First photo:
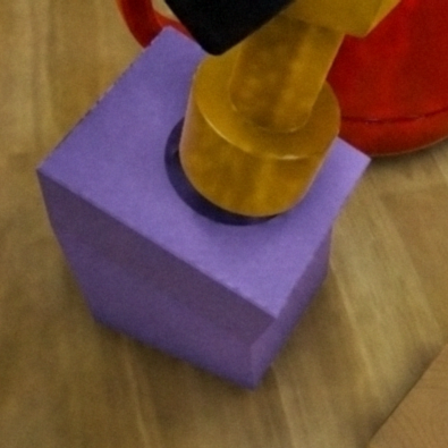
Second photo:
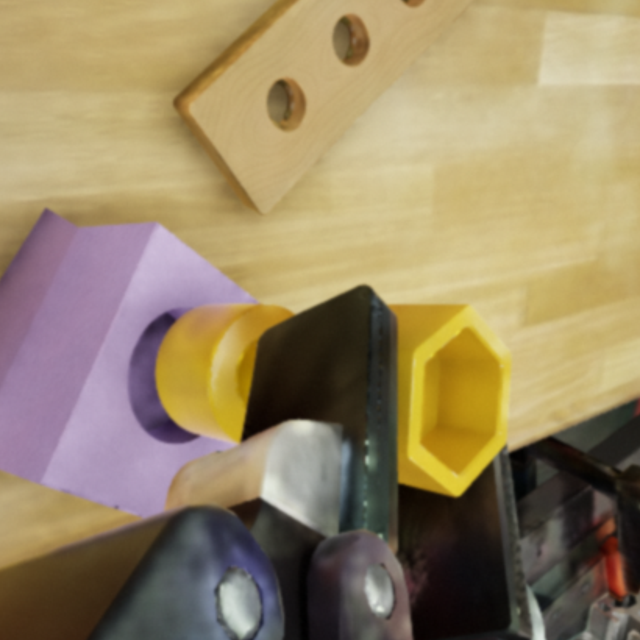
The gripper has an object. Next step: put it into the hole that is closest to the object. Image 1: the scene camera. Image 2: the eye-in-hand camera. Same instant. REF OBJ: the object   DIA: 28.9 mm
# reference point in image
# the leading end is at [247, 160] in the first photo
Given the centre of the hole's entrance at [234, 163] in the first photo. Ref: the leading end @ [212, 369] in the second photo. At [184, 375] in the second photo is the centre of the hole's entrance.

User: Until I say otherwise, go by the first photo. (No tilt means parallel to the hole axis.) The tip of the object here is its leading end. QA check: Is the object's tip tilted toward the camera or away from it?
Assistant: The tip is tilted 9.3° toward the camera.
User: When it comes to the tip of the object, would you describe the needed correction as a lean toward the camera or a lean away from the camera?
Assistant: Away
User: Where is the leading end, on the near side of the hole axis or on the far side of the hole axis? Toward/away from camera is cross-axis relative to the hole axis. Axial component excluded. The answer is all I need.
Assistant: near side
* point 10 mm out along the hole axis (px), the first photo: [242, 140]
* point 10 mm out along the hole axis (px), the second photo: [215, 380]
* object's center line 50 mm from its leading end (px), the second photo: [382, 392]
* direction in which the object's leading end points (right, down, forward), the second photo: [-0.68, -0.06, 0.73]
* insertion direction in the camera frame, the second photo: [-0.79, -0.08, 0.61]
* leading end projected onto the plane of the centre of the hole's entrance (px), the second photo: [193, 366]
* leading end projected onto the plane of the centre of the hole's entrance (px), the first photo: [242, 174]
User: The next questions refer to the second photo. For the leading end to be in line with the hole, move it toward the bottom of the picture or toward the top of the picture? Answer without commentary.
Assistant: down
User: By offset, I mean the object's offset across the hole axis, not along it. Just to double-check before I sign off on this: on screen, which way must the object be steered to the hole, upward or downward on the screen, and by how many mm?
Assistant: Downward, 2.2 mm
